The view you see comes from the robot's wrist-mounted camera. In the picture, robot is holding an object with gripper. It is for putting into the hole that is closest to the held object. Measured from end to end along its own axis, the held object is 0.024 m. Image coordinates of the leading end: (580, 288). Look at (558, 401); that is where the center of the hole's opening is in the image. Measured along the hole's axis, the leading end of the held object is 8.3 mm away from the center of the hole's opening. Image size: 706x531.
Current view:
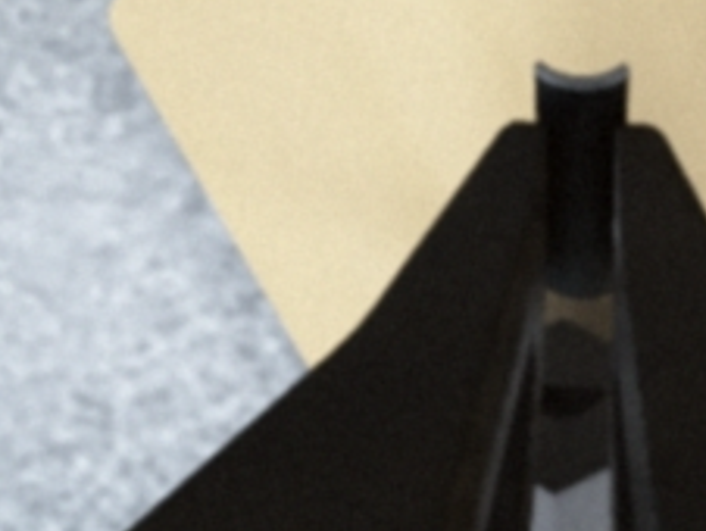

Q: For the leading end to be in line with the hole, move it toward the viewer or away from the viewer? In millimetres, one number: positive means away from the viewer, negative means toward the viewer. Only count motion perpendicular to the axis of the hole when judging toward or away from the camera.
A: -4.4
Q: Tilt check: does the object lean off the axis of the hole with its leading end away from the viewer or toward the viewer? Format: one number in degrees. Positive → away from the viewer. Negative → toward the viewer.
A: 1
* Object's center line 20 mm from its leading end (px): (581, 112)
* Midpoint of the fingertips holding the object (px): (581, 184)
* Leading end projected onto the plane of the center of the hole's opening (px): (580, 353)
